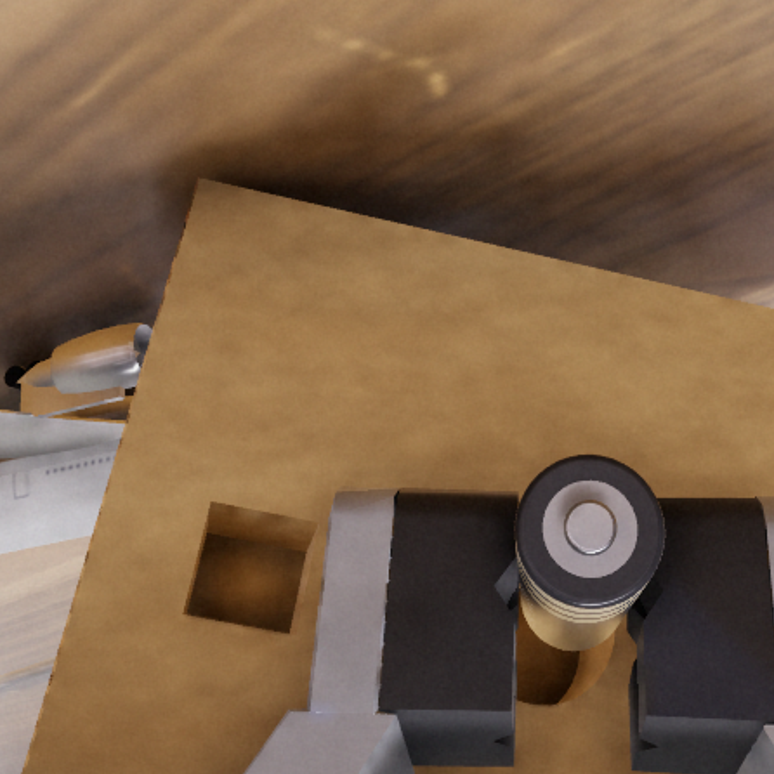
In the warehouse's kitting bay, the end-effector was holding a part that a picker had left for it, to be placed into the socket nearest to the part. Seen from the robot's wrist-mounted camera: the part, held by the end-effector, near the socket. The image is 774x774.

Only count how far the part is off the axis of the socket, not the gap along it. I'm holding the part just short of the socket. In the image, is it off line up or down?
up
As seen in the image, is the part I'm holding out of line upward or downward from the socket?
upward
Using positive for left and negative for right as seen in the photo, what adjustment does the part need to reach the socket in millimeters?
+0.6 mm
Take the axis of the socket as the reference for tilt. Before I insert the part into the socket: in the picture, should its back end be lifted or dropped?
Lifted
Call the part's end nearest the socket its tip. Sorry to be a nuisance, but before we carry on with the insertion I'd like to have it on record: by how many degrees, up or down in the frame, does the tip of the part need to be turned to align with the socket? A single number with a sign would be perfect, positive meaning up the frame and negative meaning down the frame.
-5°
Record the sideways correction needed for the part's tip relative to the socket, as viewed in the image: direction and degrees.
Left, 14°
